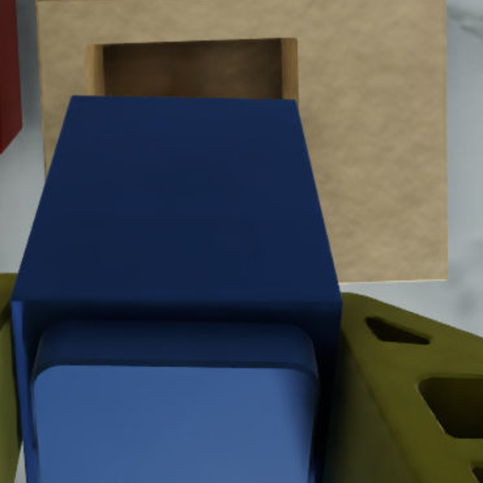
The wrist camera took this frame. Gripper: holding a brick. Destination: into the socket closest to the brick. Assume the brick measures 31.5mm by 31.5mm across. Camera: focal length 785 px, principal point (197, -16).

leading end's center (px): (182, 190)
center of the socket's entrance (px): (194, 145)
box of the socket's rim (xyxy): [83, 37, 302, 251]
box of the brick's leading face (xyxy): [70, 94, 296, 277]
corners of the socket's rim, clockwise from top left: (83, 44), (297, 37), (302, 243), (93, 251)
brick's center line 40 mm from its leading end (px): (174, 437)
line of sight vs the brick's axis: 36 deg
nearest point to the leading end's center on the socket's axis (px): (194, 186)
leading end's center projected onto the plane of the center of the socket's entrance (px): (183, 148)

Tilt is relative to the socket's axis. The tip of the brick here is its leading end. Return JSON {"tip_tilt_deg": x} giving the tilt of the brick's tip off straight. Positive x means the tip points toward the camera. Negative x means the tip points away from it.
{"tip_tilt_deg": 17}

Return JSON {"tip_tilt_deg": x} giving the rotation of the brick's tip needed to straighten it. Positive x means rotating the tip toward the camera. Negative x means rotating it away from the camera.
{"tip_tilt_deg": -17}

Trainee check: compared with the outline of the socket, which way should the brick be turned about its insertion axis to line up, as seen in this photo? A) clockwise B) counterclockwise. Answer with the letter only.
B

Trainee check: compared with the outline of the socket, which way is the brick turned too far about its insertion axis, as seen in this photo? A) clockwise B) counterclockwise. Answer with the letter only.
A

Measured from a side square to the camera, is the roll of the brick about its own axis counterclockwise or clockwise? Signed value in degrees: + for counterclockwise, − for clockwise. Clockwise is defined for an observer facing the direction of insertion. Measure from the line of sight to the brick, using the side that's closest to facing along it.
1

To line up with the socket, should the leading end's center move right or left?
right

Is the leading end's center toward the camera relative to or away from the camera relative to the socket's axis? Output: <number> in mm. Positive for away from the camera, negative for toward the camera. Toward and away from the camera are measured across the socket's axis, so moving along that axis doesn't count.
0.7
